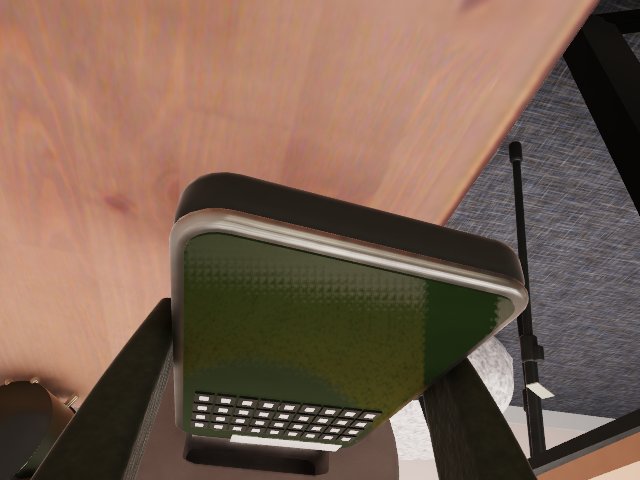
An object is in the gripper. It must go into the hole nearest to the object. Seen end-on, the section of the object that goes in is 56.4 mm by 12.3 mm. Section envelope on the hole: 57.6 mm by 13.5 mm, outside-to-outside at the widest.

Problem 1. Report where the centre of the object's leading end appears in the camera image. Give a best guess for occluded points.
(269, 427)
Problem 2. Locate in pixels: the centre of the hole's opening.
(258, 451)
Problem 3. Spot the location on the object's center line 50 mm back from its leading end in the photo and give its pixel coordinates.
(298, 363)
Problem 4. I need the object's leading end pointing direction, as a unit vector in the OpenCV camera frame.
[-0.22, 0.59, 0.78]
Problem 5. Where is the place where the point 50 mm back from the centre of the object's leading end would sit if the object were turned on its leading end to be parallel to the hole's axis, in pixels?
(296, 359)
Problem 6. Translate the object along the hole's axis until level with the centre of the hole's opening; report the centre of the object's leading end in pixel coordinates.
(252, 468)
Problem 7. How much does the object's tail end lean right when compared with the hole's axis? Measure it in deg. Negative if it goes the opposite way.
1.1
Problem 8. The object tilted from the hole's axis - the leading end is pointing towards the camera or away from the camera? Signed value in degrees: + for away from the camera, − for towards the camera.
0.8
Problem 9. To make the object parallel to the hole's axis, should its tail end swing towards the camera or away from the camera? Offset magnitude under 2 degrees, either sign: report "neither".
neither
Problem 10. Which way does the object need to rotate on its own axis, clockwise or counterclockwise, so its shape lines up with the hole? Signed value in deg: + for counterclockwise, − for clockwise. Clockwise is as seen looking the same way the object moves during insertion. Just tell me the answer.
-1.1
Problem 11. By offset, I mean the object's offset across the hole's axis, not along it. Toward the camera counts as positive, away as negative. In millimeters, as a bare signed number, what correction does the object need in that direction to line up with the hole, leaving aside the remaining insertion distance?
-7
